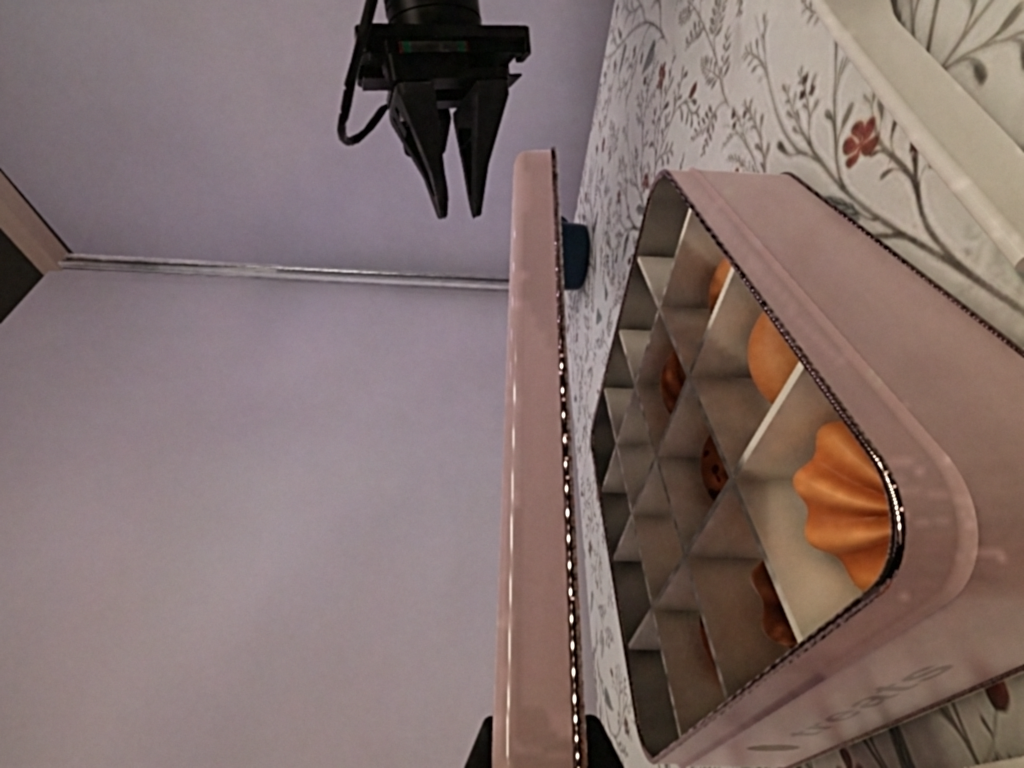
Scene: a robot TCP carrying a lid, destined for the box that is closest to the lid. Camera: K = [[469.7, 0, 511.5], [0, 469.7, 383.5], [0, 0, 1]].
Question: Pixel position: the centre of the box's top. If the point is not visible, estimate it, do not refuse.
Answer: (651, 455)
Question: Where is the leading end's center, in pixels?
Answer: (556, 488)
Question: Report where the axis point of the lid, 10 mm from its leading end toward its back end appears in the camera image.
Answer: (531, 488)
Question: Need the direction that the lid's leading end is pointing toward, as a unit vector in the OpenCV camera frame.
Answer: [1.00, -0.01, -0.06]
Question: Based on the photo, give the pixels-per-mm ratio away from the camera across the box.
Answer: 0.8
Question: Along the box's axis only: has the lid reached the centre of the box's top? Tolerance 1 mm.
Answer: no
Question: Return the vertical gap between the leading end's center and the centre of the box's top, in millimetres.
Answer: 41.3 mm
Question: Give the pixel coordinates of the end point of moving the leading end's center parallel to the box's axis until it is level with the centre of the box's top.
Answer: (660, 491)
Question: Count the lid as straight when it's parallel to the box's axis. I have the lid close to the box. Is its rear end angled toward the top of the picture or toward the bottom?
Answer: Bottom
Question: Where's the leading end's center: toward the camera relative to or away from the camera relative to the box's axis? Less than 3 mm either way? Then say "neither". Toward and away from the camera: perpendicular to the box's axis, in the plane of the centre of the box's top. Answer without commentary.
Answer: toward
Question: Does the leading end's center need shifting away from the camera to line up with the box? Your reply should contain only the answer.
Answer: yes
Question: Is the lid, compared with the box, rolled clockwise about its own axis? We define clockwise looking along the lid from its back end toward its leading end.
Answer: yes
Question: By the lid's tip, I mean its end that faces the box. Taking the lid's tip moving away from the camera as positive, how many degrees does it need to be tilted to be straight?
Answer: 6°
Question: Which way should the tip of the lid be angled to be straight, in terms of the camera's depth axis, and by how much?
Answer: Away from the camera, 6°
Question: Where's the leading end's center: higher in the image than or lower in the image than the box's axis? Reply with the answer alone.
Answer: lower
